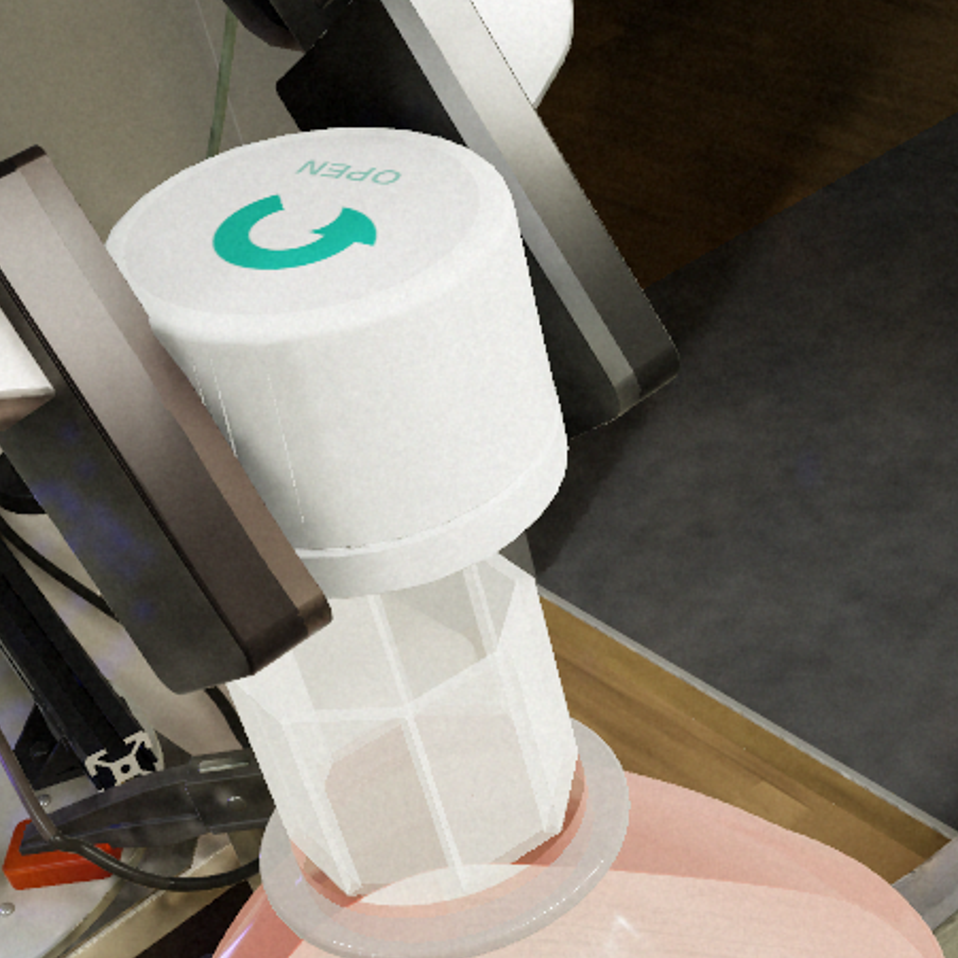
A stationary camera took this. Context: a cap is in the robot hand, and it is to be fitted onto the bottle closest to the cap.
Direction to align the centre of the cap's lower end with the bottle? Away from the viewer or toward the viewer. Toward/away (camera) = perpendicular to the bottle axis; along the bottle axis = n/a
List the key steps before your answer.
Lower end at (374, 476), bottle at (377, 622)
Gap along the axis ≈ 9.6 mm
Pushed straight on, it lands at (403, 571)
Its miss has a component of 41.3 px away from the viewer
Scale that way ≈ 6.82 px/mm
Offset = 41.3 / 6.82 = 6.1 mm
So: Toward
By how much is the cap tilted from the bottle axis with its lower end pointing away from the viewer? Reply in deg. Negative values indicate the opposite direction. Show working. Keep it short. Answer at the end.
Lower end at (374, 476)
20 mm back along its center line: (313, 256)
If it were straight, that would be at (306, 249)
The difference has a component of 7.8 px toward the viewer
At about 5.86 px/mm, that's 7.8 / 5.86 = 1.3 mm
Its top leans asin(1.3 / 20) = 4° that way, so its lower end points away from the viewer
So: 4
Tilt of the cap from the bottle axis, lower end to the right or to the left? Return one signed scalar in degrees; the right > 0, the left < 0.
-1
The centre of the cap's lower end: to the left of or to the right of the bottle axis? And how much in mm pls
Right, 3.3 mm
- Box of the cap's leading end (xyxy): [180, 367, 566, 601]
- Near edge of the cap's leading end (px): (411, 591)
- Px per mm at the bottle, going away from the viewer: 7.0
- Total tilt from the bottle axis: 4°
